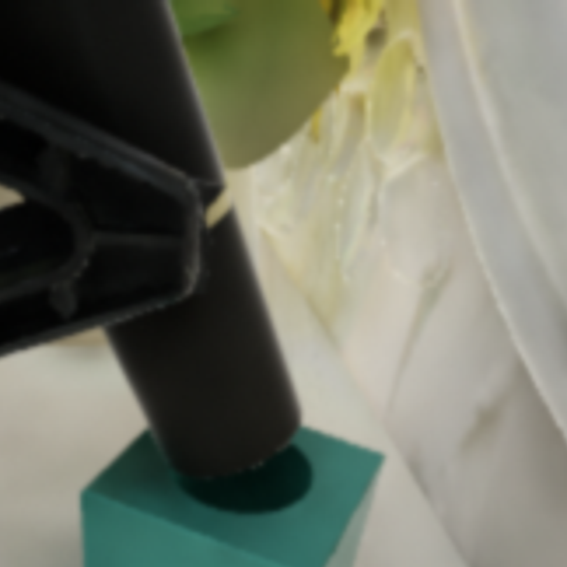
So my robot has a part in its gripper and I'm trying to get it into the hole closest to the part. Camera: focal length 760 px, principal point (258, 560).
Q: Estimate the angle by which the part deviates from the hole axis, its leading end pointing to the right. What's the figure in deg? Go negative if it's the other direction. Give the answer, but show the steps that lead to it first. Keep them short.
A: Leading end at (233, 434)
50 mm back along its center line: (103, 112)
If it were straight, that would be at (275, 97)
The difference has a component of 173.3 px to the left
At about 8.04 px/mm, that's 173.3 / 8.04 = 21.6 mm
Its tail end leans asin(21.6 / 50) = 26° that way, so its leading end points to the right
Final answer: +26
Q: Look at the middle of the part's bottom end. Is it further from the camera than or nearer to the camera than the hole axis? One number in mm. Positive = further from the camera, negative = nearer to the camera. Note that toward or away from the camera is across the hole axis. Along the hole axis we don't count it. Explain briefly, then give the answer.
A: Leading end at (233, 434), hole at (241, 466)
Gap along the axis ≈ 5.9 mm
Pushed straight in, it lands at (230, 463)
Its miss has a component of 2.0 px further from the camera
Scale that way ≈ 3.45 px/mm
Offset = 2.0 / 3.45 = 0.6 mm
Final answer: +0.6
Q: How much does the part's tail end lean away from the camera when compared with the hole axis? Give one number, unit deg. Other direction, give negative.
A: +1
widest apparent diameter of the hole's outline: 145 px
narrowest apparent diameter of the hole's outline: 87 px
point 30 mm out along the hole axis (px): (264, 301)
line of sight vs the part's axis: 61 degrees
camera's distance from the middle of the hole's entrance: 13.2 cm
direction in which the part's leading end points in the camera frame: [0.31, 0.72, 0.62]
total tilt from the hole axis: 26 degrees
